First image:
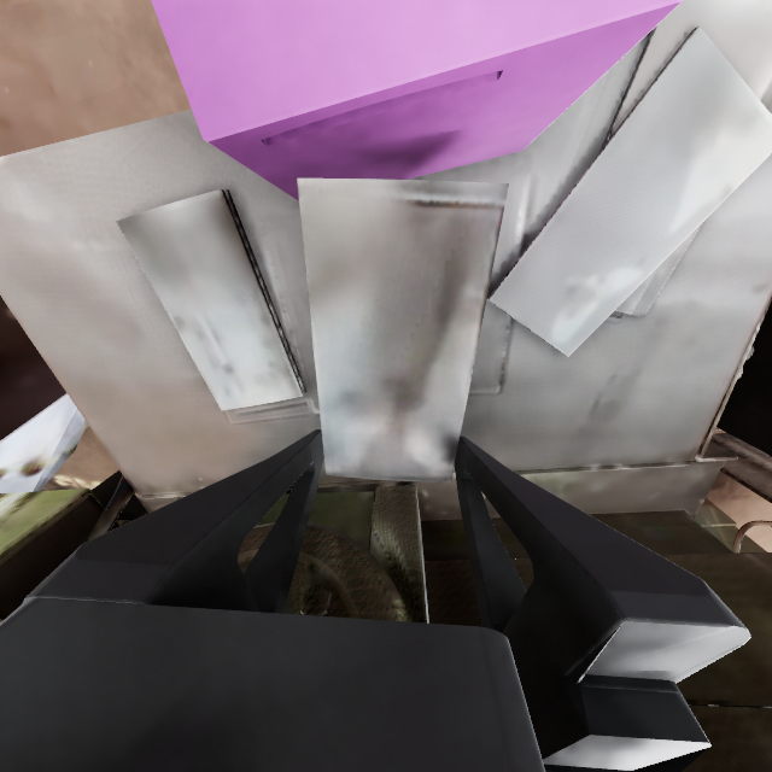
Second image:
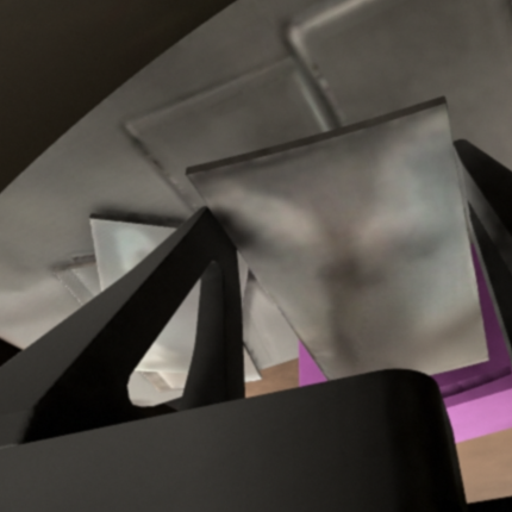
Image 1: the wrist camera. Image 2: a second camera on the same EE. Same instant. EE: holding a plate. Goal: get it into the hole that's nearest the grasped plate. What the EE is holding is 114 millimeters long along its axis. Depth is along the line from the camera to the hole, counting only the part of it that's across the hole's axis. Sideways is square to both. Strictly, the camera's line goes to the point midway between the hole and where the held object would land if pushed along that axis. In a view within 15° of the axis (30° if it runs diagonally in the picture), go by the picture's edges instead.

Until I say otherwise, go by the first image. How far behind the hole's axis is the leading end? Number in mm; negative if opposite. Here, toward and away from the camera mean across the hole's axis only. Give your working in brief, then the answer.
The first image: leading end at (401, 181), hole at (375, 109)
The second image: leading end at (410, 374), hole at (436, 394)
Let g be the gap along the axis, d the offset away from the first image's camera, and s the offset to the right in the first image
s ≈ 4.2 mm
In the first image it looks 15.2 mm out along the axis: 0.92 g + 0.38 d - 0.01 s = 15.2
In the second image it looks 12.2 mm out along the axis: 0.5 g + 0.75 d + 0.43 s = 12.2
Solving: g = 15.0 mm, d = 3.9 mm
Answer: +3.9

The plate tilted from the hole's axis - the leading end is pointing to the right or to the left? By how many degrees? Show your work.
Leading end at (401, 181)
50 mm back along its center line: (393, 349)
If it were straight, that would be at (423, 348)
The difference has a component of 29.7 px to the left
At about 2.72 px/mm, that's 29.7 / 2.72 = 10.9 mm
Its tail end leans asin(10.9 / 50) = 13° that way, so its leading end points to the right
Answer: right, 13°

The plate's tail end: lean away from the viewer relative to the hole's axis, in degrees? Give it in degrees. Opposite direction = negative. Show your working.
If it were straight, the plate would be seen about 77° from end-on
It's seen about 77° from end-on
Its tail end leans 77 - 77 = 0°
Answer: 0

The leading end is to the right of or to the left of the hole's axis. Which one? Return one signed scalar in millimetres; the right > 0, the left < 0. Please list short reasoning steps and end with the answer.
Leading end at (401, 181), hole at (375, 109)
Gap along the axis ≈ 14.8 mm
Pushed straight in, it lands at (392, 112)
Its miss has a component of 16.7 px to the right
Scale that way ≈ 3.98 px/mm
Offset = 16.7 / 3.98 = 4.2 mm
Answer: +4.2
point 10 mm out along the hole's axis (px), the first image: (383, 159)
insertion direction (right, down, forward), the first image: [-0.19, -0.89, -0.41]
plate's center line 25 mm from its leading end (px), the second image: (396, 341)
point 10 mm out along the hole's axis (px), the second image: (426, 385)
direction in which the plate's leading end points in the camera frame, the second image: [0.25, 0.58, 0.78]
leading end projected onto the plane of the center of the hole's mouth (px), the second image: (424, 389)

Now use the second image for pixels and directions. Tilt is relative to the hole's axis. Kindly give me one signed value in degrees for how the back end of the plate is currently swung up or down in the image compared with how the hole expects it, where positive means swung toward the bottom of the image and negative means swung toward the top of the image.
-11°

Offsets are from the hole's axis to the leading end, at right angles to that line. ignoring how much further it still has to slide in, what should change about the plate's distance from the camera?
make it closer
